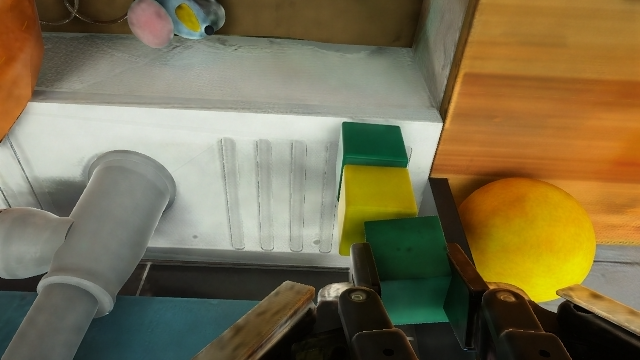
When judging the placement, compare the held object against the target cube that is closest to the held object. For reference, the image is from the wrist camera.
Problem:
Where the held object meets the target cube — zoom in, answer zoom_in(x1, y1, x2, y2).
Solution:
zoom_in(310, 150, 520, 360)
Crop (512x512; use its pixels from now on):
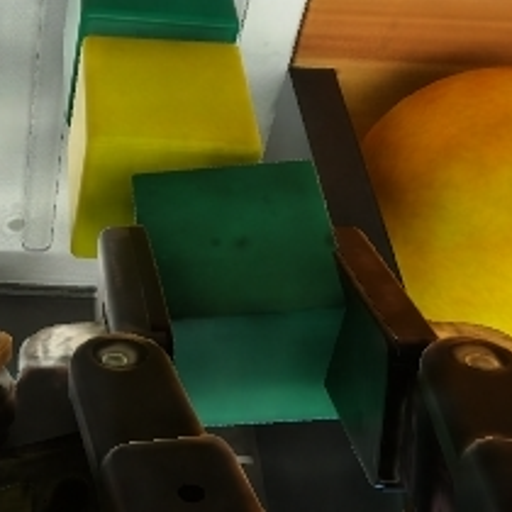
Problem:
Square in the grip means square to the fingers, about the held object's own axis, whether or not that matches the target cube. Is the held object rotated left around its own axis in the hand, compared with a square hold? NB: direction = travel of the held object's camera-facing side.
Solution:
yes
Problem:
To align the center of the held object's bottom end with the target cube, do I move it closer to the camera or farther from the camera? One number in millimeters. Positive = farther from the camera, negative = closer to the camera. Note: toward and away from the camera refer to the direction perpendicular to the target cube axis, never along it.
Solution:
-3.5
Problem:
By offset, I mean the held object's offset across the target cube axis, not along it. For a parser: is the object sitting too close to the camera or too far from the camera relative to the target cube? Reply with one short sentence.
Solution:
It is too far from the camera.
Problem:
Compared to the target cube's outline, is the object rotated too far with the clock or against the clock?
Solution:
against
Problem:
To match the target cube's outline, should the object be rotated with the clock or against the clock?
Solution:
with
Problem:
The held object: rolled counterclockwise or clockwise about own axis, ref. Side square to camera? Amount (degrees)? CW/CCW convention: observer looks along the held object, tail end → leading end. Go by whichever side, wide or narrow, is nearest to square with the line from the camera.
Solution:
clockwise, 6°
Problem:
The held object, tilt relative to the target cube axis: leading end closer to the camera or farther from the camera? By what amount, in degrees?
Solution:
0°
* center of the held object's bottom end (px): (222, 224)
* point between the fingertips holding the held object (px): (228, 275)
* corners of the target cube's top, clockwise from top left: (87, 144), (264, 154), (229, 269), (70, 261)
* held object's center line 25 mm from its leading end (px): (244, 348)
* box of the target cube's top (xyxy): [70, 144, 264, 269]
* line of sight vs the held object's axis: 49°
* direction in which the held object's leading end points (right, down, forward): [0.01, -0.65, 0.76]
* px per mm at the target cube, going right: 5.9
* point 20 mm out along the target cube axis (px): (174, 306)
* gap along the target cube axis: 1.7 mm
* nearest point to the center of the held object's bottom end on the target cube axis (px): (163, 218)
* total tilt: 0°
